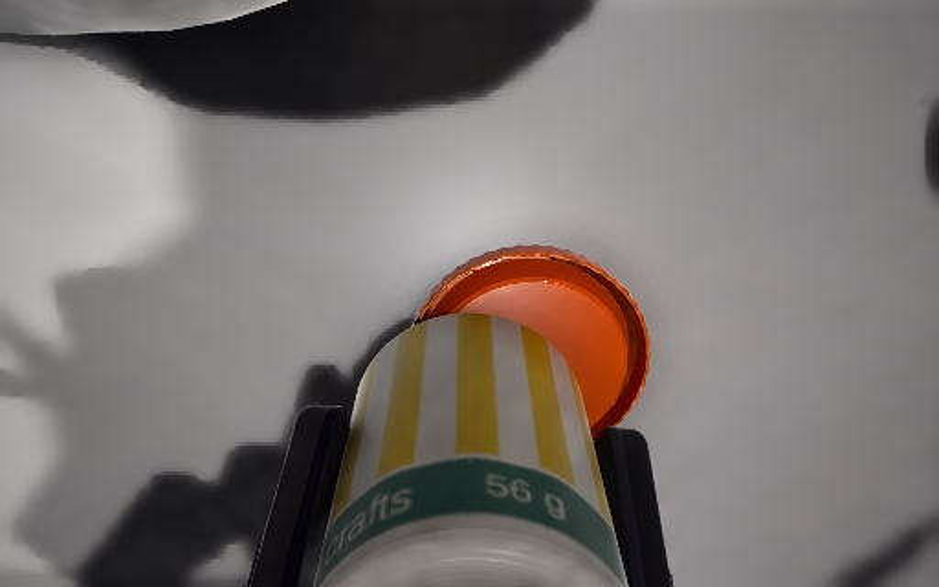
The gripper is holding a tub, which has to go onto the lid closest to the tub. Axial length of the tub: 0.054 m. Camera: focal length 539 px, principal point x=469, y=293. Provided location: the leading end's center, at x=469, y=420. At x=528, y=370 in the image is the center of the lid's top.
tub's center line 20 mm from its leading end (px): x=469, y=483
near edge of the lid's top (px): x=520, y=277
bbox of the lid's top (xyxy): [427, 277, 628, 451]
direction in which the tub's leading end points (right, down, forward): [0.00, -0.29, 0.96]
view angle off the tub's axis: 30 degrees
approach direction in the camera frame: [-0.02, -0.40, 0.92]
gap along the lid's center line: 0.0072 m
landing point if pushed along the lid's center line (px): x=468, y=400

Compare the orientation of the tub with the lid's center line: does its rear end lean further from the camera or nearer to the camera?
nearer

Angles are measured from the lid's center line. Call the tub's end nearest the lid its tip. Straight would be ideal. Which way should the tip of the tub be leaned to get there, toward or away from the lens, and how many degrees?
Toward the lens, 7°

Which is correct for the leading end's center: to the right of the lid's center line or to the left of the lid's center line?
left

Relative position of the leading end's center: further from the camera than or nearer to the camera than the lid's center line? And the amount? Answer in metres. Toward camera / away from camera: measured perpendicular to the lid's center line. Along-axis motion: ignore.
further, 0.0056 m

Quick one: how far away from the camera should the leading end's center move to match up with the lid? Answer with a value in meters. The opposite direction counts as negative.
-0.0056
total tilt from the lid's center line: 7 degrees
